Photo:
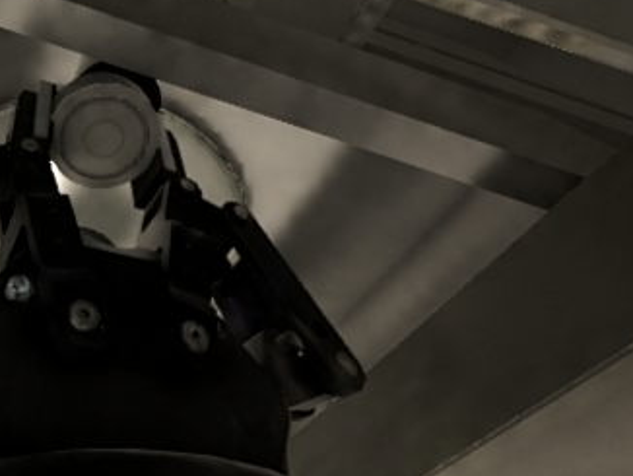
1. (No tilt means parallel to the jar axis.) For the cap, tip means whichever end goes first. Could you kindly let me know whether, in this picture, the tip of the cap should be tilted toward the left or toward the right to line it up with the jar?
The tip should be tilted toward the right.
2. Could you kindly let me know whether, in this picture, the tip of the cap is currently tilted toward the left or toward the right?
The tip is tilted toward the left.
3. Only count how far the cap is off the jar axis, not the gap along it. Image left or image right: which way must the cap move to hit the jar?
Image right
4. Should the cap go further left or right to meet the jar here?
right
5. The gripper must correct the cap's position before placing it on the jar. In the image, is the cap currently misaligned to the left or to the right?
To the left
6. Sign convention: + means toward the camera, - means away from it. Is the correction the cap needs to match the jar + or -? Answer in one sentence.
The correction is -.
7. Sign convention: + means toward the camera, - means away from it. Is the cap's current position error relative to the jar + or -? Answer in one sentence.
The error is +.
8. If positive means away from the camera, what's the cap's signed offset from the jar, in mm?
-5 mm
